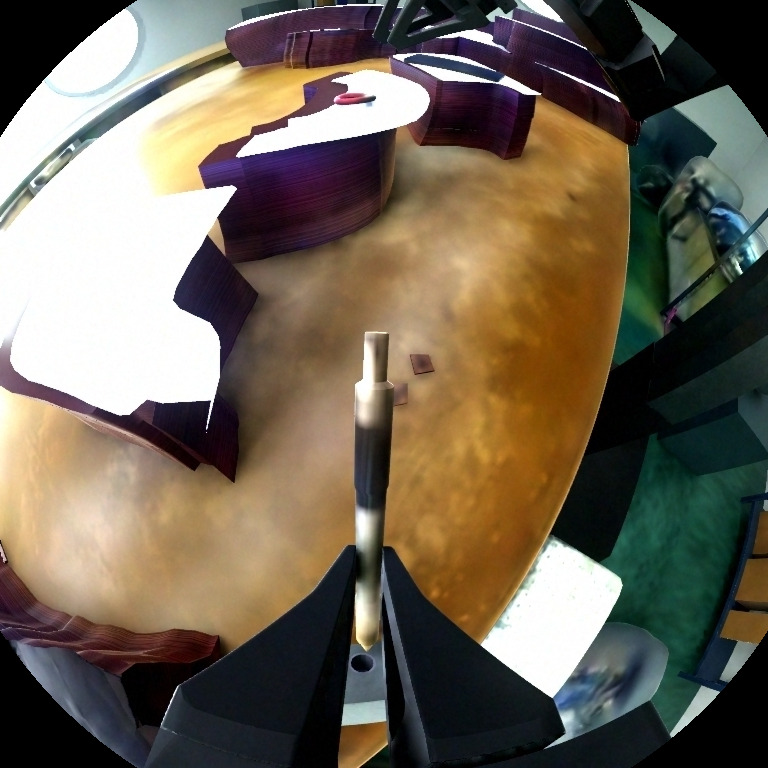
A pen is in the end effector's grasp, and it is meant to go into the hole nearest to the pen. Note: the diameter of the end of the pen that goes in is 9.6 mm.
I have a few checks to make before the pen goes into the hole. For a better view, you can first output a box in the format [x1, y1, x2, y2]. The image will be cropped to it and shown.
[300, 590, 400, 690]
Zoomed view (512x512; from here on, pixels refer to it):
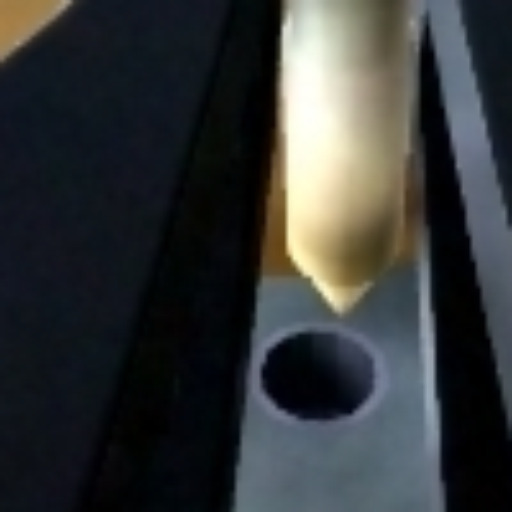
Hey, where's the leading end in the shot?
[342, 309]
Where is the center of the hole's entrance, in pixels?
[318, 375]
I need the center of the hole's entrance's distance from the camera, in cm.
16.3 cm
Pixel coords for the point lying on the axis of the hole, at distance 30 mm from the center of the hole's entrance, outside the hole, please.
[313, 217]
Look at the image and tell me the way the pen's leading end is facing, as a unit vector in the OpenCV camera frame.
[-0.04, 0.97, 0.22]
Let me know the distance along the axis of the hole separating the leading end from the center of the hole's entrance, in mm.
3
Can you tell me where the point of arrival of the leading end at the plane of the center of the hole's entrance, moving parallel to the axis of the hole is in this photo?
[342, 321]
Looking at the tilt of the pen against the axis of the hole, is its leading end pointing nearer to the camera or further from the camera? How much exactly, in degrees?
0 degrees
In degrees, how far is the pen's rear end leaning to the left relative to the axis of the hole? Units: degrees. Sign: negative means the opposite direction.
-1
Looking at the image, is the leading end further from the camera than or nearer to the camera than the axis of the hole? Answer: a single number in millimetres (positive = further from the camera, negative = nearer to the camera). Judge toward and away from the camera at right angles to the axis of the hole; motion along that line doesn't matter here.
6
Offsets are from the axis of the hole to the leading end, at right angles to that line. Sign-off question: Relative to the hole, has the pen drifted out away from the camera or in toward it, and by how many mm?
Out away from the camera, 6 mm
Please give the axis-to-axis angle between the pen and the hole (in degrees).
1
